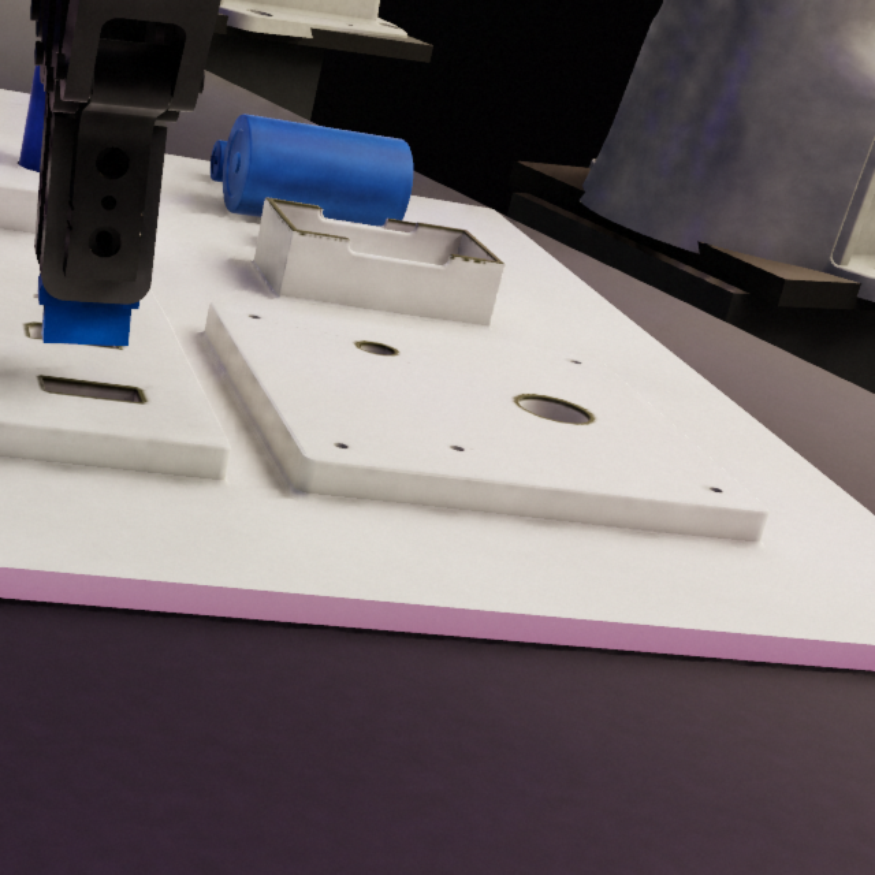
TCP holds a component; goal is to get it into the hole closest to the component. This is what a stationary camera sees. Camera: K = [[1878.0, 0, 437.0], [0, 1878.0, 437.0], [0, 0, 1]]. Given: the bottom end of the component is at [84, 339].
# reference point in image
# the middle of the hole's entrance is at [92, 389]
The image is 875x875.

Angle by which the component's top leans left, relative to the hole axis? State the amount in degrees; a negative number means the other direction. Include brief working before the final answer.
Leading end at [84, 339]
10 mm back along its center line: [88, 294]
If it were straight, that would be at [92, 294]
The difference has a component of 4.6 px left
At about 4.88 px/mm, that's 4.6 / 4.88 = 0.9 mm
Its top leans asin(0.9 / 10) = 5° that way, so its leading end points right
Answer: 5
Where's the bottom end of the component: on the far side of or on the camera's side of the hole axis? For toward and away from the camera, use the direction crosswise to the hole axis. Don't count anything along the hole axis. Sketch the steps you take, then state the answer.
Leading end at [84, 339], hole at [92, 389]
Gap along the axis ≈ 9.7 mm
Pushed straight in, it lands at [77, 382]
Its miss has a component of 3.8 px away from the camera
Scale that way ≈ 1.48 px/mm
Offset = 3.8 / 1.48 = 2.6 mm
Answer: Far side
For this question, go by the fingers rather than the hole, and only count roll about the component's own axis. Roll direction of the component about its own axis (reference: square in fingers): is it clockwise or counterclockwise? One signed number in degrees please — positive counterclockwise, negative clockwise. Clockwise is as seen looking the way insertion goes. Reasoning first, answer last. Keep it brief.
Across its leading end, its midline runs from [41, 338] to [127, 341]
Square in the fingers, that would run from [41, 337] to [127, 341]
So it's rolled about 1° counterclockwise
Answer: 1
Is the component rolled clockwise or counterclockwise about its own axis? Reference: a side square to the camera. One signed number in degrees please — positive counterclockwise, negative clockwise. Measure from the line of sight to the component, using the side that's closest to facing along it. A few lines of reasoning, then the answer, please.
Across its leading end, its midline runs from [41, 338] to [127, 341]
Square to the camera, that would run from [41, 336] to [127, 343]
So it's rolled about 8° counterclockwise
Answer: 8
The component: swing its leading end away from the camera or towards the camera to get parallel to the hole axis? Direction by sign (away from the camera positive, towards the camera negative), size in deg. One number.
-1
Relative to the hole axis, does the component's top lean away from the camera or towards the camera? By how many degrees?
Towards, 1°
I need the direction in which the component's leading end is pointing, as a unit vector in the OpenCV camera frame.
[-0.14, 0.93, 0.34]
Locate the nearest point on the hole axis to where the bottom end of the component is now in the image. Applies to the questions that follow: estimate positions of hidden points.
[99, 346]
